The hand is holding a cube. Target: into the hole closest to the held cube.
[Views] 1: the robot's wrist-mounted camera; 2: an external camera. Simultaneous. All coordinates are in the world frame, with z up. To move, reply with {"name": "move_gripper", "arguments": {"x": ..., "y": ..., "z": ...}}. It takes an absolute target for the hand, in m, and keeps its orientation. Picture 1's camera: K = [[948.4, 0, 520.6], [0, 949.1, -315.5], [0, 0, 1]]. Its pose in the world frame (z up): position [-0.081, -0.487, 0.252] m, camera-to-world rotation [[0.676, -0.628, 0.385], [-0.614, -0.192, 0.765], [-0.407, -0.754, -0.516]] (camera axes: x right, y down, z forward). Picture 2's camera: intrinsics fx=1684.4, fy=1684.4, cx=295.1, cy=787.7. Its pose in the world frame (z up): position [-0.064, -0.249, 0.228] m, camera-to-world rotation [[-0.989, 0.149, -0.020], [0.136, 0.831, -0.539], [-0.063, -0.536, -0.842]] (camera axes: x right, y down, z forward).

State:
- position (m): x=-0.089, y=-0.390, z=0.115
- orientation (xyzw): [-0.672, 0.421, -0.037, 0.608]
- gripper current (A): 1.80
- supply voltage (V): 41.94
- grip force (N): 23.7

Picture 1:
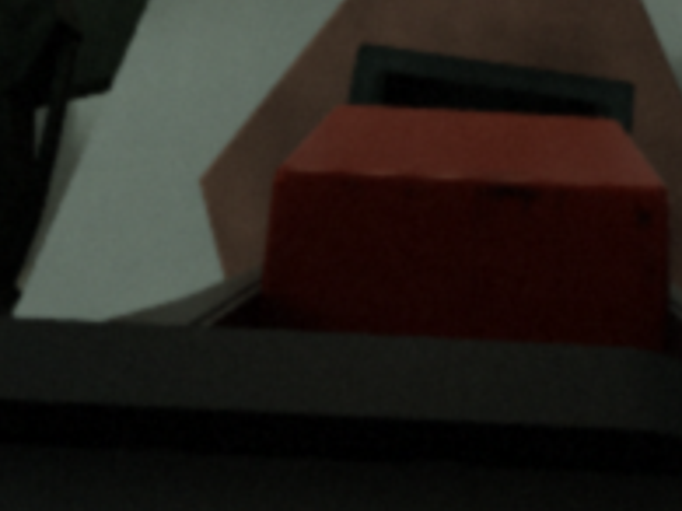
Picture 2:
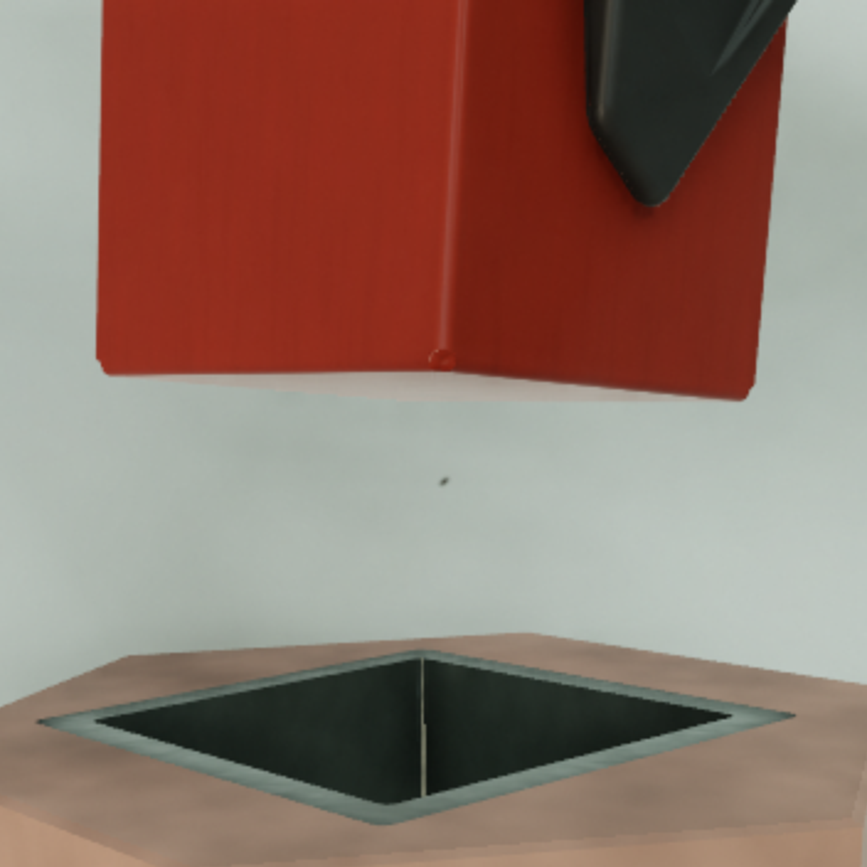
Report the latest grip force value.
23.7 N
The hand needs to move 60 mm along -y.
{"name": "move_gripper", "arguments": {"x": -0.089, "y": -0.450, "z": 0.115}}
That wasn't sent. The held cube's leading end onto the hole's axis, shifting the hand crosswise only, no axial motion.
{"name": "move_gripper", "arguments": {"x": -0.087, "y": -0.390, "z": 0.116}}
